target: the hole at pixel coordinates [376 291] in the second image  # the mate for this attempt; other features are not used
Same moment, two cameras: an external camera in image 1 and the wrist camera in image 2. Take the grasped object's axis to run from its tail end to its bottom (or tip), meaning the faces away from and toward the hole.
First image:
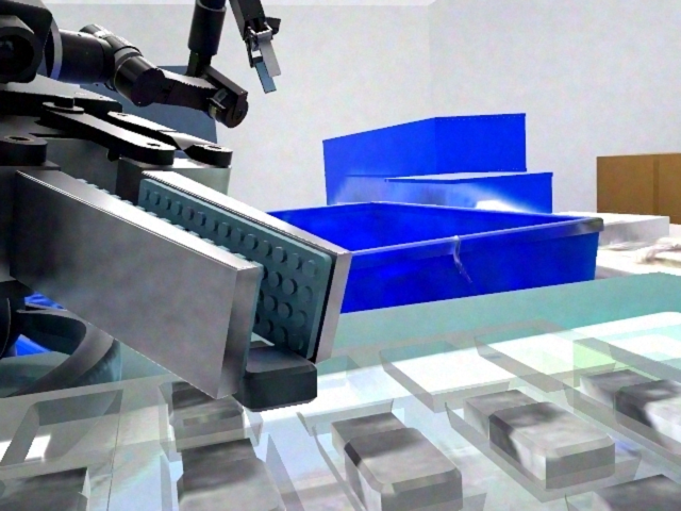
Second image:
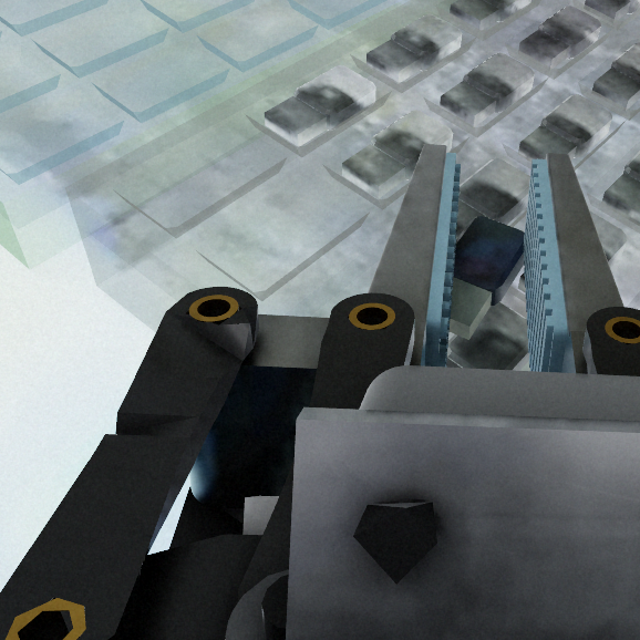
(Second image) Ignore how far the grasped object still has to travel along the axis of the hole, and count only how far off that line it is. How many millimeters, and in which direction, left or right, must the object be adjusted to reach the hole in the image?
20.8 mm, left
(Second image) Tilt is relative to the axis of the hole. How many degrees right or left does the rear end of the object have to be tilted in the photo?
4° right.
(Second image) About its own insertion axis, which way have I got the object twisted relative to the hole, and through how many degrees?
Counterclockwise, through 11 degrees.
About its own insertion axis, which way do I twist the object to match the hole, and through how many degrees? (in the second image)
Clockwise, through 11 degrees.
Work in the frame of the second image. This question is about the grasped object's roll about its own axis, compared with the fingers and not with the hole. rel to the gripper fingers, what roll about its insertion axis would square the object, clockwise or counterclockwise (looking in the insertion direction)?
counterclockwise
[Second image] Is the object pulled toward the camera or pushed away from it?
pulled
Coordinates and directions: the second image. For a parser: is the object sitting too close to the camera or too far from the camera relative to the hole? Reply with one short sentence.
It is too close to the camera.
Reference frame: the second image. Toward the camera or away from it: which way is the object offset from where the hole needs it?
Toward
